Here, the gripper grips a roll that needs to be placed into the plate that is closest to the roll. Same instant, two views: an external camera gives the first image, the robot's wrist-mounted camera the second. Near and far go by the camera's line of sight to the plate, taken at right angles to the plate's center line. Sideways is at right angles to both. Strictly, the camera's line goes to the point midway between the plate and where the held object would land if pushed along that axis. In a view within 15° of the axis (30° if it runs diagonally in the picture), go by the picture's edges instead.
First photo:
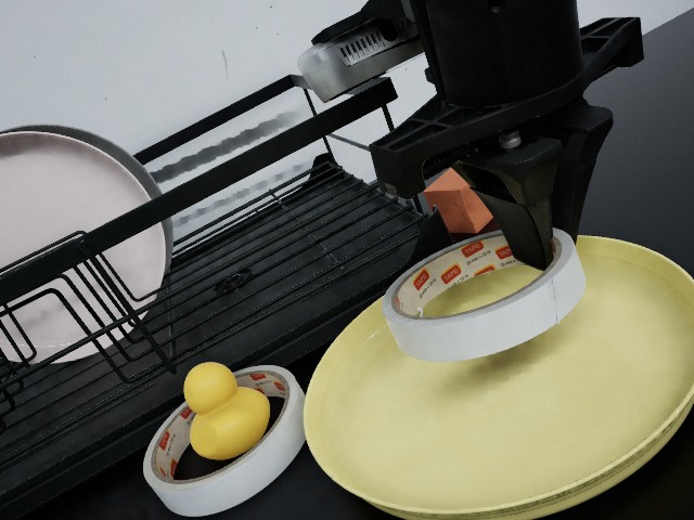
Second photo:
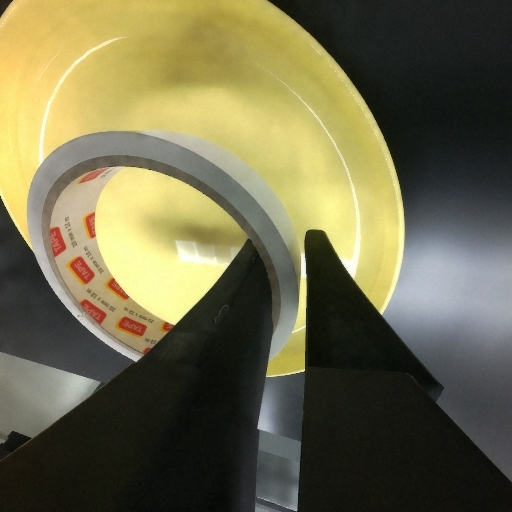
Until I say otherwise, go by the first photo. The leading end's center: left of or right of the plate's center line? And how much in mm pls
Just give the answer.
Right, 8.0 mm
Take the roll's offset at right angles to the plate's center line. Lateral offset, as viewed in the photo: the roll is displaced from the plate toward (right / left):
Right
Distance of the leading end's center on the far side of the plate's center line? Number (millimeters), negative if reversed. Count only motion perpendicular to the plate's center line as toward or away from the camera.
12.6
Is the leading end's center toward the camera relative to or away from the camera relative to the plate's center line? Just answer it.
Away
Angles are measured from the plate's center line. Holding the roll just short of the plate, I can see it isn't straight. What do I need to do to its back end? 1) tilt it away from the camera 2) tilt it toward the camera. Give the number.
2
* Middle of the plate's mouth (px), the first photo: (483, 343)
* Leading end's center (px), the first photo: (487, 305)
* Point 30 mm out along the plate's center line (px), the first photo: (461, 290)
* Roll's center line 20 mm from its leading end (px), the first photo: (472, 269)
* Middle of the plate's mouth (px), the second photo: (176, 264)
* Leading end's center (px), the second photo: (183, 264)
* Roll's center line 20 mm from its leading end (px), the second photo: (154, 295)
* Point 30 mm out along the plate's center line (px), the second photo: (133, 312)
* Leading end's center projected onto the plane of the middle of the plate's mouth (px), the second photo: (195, 250)
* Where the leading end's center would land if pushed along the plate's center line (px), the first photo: (494, 323)
